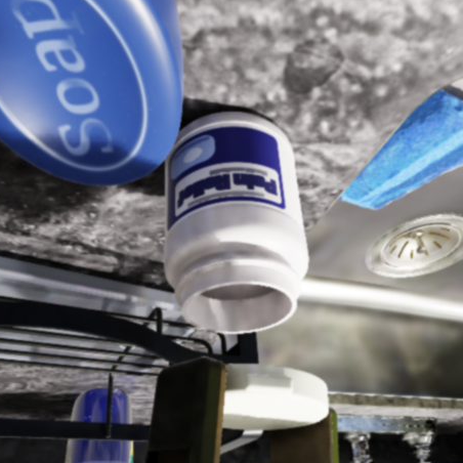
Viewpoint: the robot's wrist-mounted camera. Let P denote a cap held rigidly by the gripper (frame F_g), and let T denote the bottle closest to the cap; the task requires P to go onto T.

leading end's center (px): (250, 388)
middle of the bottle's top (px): (239, 310)
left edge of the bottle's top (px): (181, 314)
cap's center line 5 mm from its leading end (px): (250, 405)
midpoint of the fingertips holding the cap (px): (253, 386)
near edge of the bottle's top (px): (236, 281)
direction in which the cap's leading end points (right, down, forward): [0.03, -0.91, 0.41]
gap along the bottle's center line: 27.5 mm
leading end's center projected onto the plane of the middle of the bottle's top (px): (244, 303)
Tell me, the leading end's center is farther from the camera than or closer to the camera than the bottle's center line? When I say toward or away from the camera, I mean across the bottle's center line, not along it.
closer
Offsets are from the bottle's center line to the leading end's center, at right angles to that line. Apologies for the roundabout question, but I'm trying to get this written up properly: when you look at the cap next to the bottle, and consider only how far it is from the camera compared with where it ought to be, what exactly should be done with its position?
Move it farther from the camera
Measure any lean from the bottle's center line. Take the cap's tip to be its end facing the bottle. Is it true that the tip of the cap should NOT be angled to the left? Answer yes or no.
no
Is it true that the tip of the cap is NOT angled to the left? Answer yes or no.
yes
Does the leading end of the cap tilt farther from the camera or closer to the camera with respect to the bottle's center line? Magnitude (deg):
0 deg
